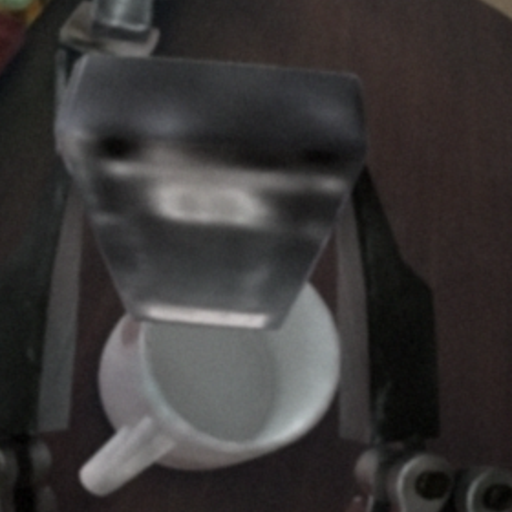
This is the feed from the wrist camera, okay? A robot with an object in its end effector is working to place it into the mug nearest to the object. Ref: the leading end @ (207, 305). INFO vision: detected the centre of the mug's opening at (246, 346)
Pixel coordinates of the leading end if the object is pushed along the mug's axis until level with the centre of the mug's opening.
(196, 317)
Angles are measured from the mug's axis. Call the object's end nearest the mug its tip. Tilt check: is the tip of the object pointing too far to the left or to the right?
right
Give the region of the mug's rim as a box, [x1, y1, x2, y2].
[149, 255, 334, 444]
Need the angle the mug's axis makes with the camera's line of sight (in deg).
24.0
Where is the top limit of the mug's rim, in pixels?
(244, 255)
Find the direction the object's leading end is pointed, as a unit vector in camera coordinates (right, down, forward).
[-0.02, 0.58, 0.82]
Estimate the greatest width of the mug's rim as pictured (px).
194
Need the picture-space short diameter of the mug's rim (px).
180
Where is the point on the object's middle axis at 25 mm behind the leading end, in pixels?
(208, 281)
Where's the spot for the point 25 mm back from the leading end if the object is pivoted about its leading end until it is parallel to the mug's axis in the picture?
(230, 283)
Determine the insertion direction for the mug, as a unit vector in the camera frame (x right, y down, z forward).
[-0.29, 0.54, 0.79]
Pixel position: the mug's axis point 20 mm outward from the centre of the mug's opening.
(266, 334)
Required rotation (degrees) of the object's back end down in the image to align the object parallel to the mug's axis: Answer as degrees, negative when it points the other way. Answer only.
0.5
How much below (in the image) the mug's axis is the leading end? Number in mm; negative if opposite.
-10.5
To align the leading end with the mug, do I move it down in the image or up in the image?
down
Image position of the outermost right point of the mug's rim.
(334, 349)
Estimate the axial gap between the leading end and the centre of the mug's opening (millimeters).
15.4
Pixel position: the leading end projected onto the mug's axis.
(261, 337)
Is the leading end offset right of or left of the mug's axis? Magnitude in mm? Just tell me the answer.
20.1 mm left
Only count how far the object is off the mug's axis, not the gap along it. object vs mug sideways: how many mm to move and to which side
20.1 mm, right
